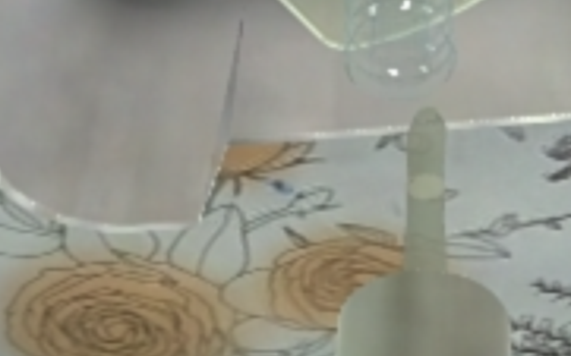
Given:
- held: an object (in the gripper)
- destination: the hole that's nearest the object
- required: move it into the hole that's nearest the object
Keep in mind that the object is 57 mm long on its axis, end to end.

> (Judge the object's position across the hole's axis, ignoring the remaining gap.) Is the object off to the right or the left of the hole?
It's off to the right.
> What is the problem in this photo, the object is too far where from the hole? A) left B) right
B
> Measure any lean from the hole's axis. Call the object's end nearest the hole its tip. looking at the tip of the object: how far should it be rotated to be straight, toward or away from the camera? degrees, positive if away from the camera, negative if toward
-4°
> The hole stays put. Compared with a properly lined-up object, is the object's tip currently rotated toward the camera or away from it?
The tip is rotated 4° away from the camera.
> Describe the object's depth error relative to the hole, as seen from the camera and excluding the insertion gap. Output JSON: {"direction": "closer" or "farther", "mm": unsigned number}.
{"direction": "farther", "mm": 3}
